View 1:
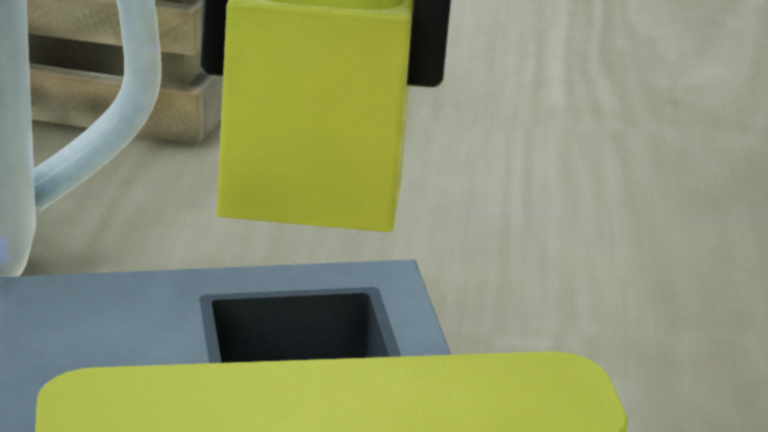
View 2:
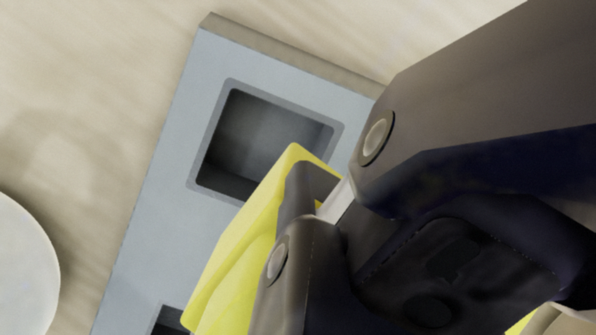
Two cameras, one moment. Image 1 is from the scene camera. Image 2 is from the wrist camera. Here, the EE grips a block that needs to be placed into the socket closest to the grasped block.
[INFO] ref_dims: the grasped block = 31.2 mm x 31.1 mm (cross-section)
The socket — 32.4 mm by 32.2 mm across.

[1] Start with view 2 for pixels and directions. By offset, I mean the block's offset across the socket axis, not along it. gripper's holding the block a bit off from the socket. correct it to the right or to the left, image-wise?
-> to the left

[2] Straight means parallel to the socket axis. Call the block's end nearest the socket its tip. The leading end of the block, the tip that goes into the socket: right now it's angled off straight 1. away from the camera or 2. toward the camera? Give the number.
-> 1

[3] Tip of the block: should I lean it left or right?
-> Left.

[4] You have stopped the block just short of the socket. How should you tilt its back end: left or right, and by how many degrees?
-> Right, 5°

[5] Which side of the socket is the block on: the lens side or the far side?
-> the far side

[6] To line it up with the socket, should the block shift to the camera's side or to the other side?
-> the camera's side

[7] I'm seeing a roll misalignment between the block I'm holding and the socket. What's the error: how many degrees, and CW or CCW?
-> 13° CW

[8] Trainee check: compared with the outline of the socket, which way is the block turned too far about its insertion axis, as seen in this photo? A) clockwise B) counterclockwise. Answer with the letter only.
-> A

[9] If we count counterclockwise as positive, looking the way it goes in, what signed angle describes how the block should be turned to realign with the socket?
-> 13°
